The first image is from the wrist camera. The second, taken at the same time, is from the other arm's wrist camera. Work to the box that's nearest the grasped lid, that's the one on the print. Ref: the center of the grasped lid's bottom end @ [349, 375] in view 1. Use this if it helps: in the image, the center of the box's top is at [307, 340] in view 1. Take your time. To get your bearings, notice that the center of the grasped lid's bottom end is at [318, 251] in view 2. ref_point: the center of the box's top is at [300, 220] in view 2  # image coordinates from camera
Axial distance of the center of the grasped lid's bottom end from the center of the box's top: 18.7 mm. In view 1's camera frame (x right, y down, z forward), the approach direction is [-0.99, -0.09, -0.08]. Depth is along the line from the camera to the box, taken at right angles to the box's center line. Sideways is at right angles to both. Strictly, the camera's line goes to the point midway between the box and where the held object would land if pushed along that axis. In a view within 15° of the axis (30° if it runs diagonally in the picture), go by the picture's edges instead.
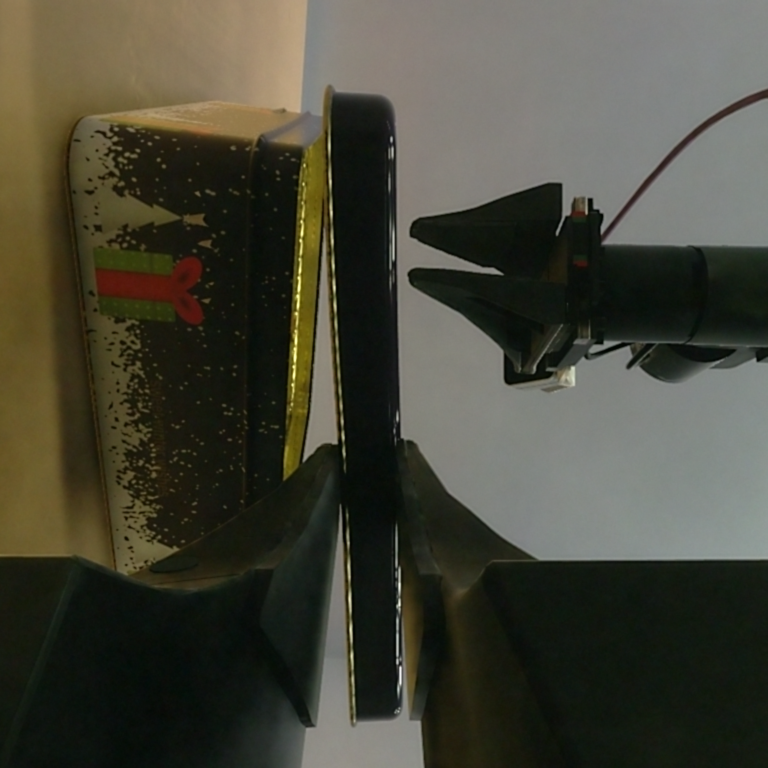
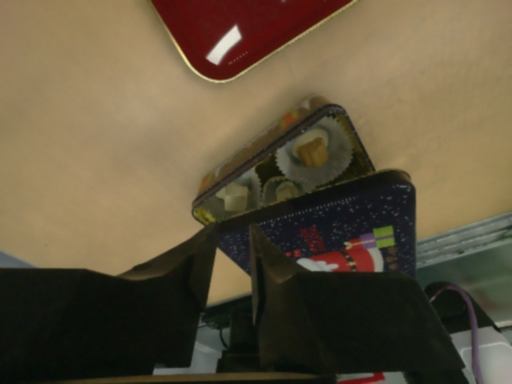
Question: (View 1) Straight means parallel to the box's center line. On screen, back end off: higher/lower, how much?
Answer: Higher, 6.3°

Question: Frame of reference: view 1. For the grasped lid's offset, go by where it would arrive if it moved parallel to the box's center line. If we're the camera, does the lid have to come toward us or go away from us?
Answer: away from us

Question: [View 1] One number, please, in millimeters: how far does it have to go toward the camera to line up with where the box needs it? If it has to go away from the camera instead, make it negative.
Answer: -33 mm

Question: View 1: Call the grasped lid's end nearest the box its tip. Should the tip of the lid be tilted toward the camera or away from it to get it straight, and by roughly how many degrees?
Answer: Toward the camera, 3.7°

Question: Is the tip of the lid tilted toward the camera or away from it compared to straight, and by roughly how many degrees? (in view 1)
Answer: Away from the camera, 3.7°

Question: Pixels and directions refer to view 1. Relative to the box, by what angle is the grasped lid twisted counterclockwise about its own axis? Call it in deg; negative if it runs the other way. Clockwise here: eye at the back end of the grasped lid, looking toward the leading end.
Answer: -10.5

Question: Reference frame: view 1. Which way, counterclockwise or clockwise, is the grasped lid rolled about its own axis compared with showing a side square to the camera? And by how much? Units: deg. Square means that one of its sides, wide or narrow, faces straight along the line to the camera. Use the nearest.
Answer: 15.8° counterclockwise

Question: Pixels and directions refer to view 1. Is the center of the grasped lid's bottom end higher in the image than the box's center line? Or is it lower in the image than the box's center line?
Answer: Lower

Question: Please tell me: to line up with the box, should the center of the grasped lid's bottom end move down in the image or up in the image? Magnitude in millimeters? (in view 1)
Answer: 13 mm up
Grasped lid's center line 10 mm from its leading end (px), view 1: [375, 374]
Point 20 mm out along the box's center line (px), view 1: [353, 344]
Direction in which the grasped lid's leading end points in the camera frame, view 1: [-1.00, 0.02, -0.01]
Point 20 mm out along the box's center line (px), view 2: [304, 234]
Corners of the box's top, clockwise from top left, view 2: [184, 212], [343, 99], [403, 226], [278, 279]
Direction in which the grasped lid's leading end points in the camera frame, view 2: [0.06, -0.67, 0.74]
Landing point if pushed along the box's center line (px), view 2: [313, 237]
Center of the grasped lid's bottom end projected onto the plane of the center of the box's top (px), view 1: [300, 370]
